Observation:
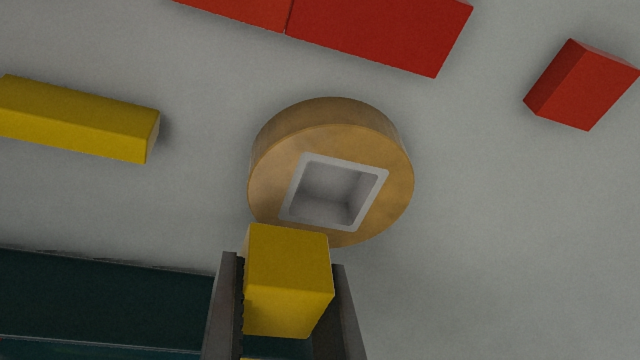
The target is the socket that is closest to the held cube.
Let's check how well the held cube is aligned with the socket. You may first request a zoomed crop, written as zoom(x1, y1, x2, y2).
zoom(80, 0, 440, 360)
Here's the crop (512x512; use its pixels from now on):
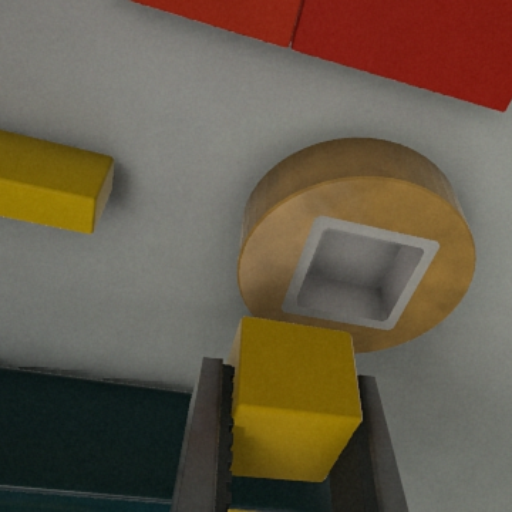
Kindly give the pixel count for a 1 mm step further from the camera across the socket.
2.4
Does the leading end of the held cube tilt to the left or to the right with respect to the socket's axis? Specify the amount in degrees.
Left, 1 deg
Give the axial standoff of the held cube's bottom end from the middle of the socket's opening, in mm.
28.3 mm
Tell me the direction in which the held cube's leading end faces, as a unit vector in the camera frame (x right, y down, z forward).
[-0.09, -0.66, 0.74]
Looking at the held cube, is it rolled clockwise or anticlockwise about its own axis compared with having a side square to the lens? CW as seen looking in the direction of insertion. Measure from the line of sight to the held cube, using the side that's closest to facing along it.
Clockwise
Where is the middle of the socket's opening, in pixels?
[357, 278]
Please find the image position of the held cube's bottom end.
[283, 357]
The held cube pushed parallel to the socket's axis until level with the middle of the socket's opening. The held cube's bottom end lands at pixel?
[283, 284]
